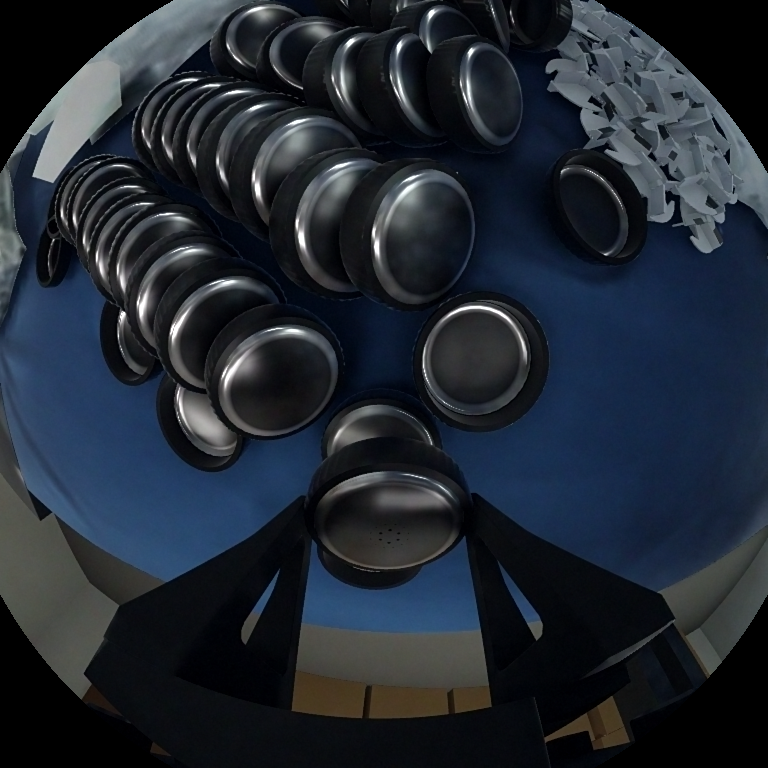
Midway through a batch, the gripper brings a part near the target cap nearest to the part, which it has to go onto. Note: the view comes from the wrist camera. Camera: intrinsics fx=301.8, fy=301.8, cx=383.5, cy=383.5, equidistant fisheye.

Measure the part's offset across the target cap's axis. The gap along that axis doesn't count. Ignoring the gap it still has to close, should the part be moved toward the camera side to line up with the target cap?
Yes

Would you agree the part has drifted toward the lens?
No

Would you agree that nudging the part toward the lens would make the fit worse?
No

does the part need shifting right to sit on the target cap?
no

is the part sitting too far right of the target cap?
yes

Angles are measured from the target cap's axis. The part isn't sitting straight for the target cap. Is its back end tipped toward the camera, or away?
Away

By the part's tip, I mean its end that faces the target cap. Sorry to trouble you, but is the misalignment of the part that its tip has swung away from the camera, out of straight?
No

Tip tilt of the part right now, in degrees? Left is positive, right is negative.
+5°

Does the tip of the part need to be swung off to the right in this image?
Yes.

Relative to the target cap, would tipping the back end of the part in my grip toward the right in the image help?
No
